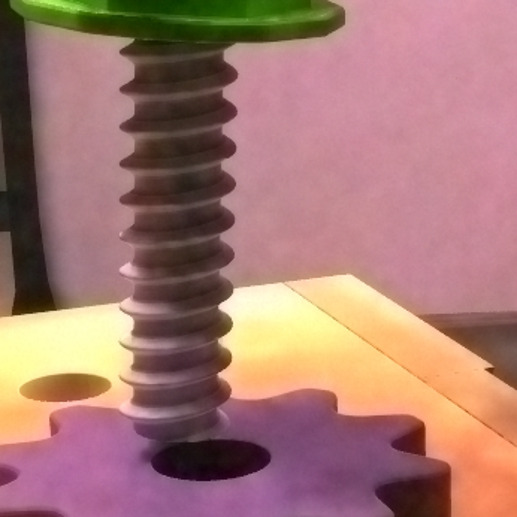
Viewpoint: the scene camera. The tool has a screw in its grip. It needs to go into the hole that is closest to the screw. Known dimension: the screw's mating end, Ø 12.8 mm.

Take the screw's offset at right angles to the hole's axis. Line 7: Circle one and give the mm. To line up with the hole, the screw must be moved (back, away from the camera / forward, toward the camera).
Forward, toward the camera, 3.7 mm

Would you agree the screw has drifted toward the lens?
No

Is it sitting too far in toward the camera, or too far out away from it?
Too far out away from it

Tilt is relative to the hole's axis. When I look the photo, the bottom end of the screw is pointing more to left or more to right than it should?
left

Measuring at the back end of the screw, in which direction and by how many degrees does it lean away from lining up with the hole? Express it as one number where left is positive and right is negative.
-4°

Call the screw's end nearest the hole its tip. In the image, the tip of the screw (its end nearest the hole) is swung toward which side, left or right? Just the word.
left

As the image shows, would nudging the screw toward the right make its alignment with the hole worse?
No

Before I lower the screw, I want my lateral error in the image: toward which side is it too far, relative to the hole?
The left.
